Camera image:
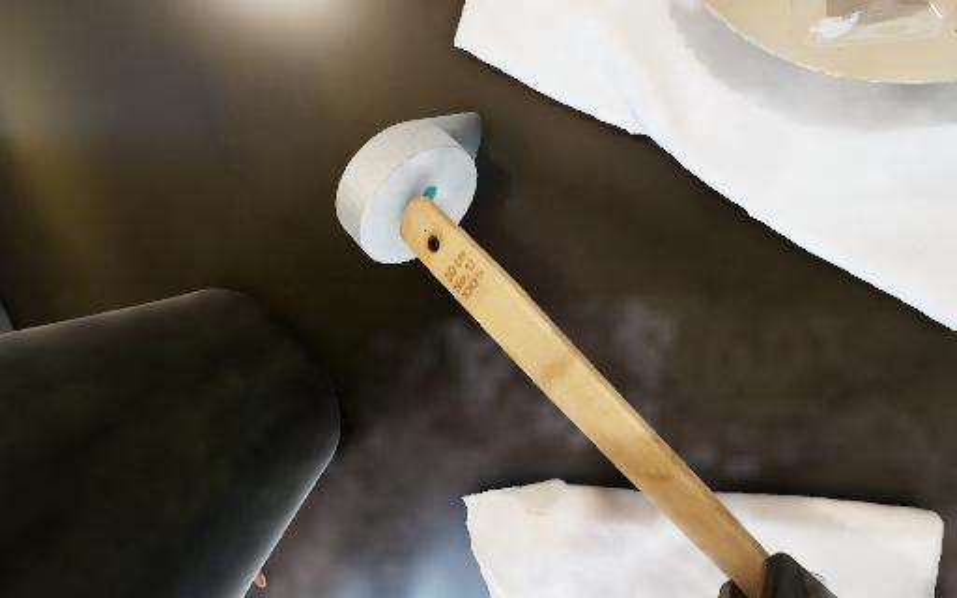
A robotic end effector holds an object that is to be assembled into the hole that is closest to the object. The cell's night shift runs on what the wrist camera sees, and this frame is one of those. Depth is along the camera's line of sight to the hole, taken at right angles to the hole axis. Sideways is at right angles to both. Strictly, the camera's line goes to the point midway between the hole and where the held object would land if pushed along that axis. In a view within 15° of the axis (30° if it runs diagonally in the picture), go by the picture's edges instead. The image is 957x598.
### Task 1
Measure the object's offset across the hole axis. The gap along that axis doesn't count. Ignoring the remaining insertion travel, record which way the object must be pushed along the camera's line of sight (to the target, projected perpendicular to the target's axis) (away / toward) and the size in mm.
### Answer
Away, 8 mm

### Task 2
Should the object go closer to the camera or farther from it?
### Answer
Farther

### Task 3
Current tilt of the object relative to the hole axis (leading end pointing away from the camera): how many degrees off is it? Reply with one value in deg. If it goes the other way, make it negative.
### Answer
-2

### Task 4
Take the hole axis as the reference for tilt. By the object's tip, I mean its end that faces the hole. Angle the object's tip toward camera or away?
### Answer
away

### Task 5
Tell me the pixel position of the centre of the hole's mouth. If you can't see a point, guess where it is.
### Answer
(422, 209)

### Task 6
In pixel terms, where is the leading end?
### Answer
(409, 212)

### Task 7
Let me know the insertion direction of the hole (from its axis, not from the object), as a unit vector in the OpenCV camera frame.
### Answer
[-0.63, -0.66, 0.40]

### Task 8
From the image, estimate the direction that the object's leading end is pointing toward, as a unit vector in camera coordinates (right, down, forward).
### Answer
[-0.64, -0.67, 0.37]

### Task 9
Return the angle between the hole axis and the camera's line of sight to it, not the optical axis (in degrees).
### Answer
55°

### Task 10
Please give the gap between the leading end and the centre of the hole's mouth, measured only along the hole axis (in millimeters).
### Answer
2 mm

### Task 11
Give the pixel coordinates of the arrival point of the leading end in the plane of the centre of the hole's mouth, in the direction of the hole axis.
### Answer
(406, 209)
